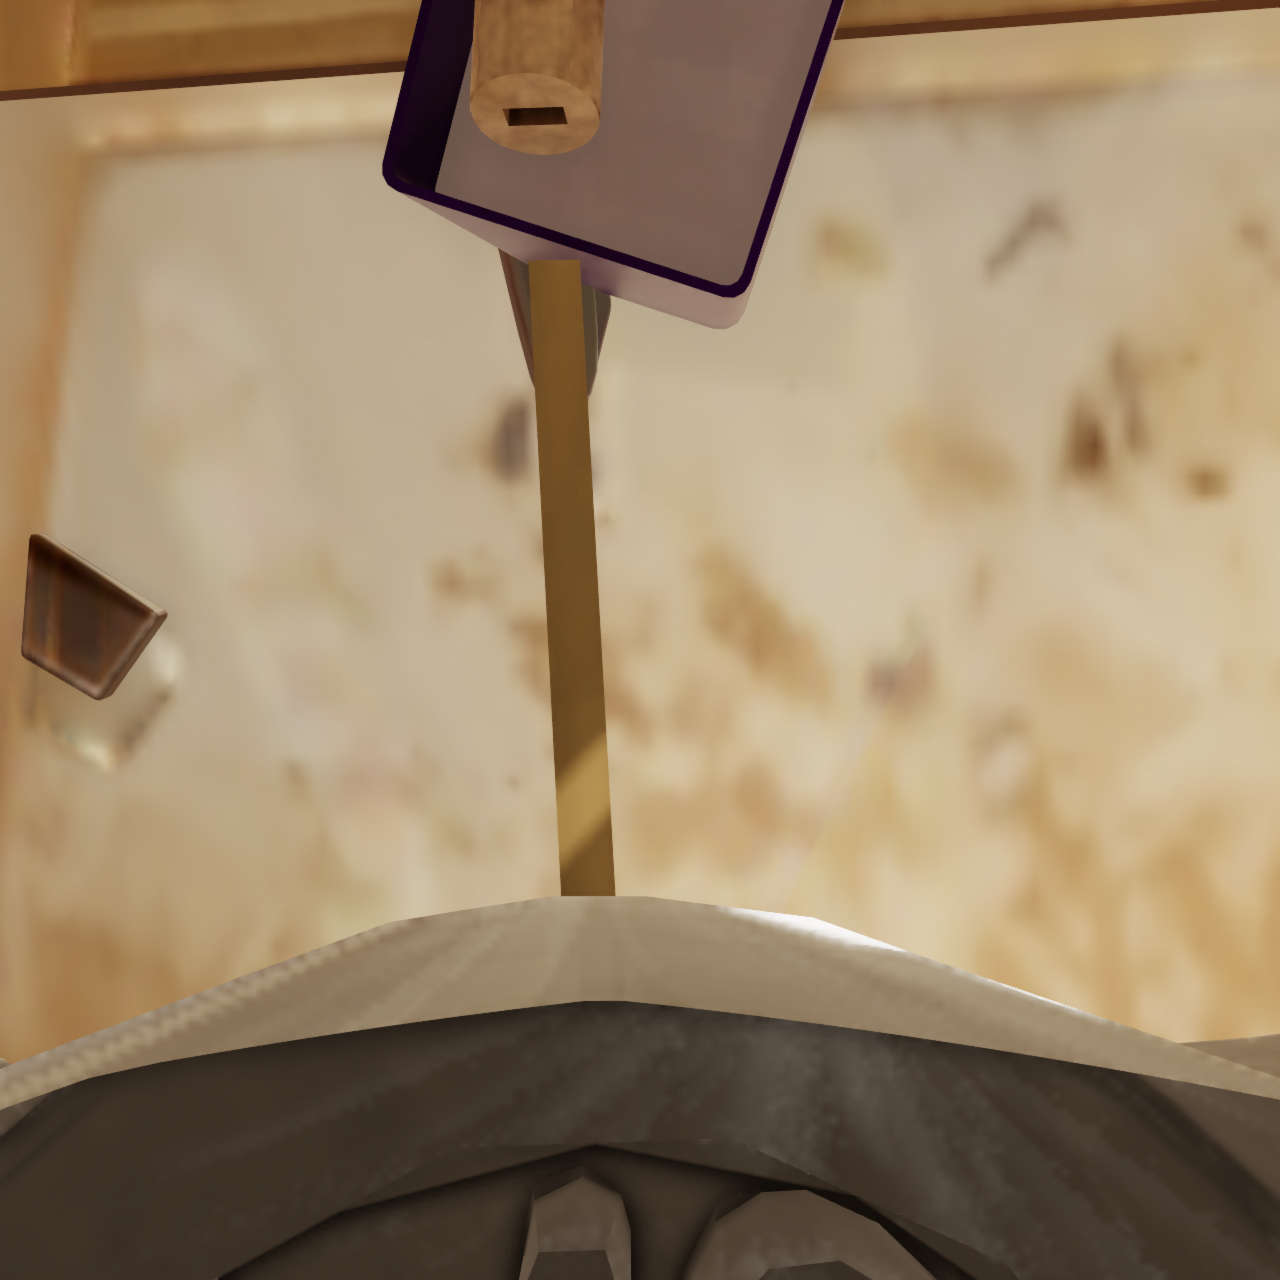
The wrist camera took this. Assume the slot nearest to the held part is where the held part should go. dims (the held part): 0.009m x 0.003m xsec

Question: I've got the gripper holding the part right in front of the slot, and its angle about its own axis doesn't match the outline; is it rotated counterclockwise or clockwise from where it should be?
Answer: It's rotated 10° clockwise from where it should be.
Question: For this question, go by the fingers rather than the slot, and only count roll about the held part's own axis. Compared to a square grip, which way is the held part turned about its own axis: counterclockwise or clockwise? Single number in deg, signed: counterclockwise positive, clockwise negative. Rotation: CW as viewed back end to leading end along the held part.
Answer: -2
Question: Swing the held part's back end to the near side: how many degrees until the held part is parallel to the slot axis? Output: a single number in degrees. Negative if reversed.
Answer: 1
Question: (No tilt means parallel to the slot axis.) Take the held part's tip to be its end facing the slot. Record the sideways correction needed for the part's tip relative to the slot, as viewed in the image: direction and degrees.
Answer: Right, 5°
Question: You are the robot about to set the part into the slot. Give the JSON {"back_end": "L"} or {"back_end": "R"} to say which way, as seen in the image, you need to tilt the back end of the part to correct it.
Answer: {"back_end": "L"}
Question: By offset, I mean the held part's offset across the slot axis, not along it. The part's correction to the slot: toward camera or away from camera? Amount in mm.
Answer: Toward camera, 1.9 mm.
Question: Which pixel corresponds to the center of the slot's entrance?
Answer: (535,116)
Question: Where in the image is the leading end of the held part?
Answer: (554,264)
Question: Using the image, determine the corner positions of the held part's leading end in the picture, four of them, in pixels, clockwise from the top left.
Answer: (528,260), (579,259), (579,267), (528,268)
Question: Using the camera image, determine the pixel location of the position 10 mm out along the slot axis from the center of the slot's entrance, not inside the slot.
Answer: (532,170)
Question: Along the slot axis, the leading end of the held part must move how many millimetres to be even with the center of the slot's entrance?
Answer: 25.9 mm
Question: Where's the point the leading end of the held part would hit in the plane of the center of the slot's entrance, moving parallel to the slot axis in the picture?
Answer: (559,125)
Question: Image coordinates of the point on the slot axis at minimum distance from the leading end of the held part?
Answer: (529,256)
